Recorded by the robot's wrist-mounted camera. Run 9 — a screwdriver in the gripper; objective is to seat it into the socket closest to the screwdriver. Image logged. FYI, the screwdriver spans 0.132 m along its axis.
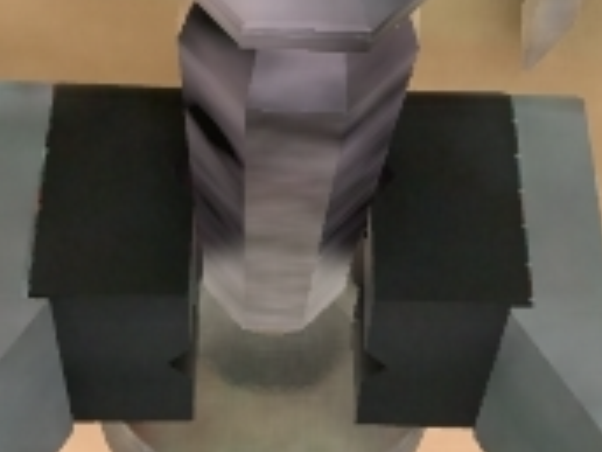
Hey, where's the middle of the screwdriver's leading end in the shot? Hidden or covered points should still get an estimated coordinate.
(273, 277)
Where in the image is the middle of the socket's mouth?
(272, 294)
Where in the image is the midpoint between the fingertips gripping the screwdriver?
(282, 121)
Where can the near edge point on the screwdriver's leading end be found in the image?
(267, 336)
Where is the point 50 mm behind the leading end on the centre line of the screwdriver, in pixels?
(292, 81)
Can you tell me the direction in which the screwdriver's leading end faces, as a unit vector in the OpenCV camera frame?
[-0.06, 0.36, 0.93]
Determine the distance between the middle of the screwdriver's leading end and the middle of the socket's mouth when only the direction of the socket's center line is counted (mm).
3.3 mm
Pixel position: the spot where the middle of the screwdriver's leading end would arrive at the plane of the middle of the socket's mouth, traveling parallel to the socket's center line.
(271, 290)
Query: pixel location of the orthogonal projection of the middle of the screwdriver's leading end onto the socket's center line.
(273, 281)
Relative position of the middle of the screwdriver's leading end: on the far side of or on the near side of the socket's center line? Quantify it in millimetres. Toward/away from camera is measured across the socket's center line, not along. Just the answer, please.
Far side, 0.4 mm
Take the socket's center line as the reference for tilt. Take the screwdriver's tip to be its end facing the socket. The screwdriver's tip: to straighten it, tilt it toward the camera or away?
Toward, by 8°.
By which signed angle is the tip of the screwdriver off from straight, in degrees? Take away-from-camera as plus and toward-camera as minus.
+8°
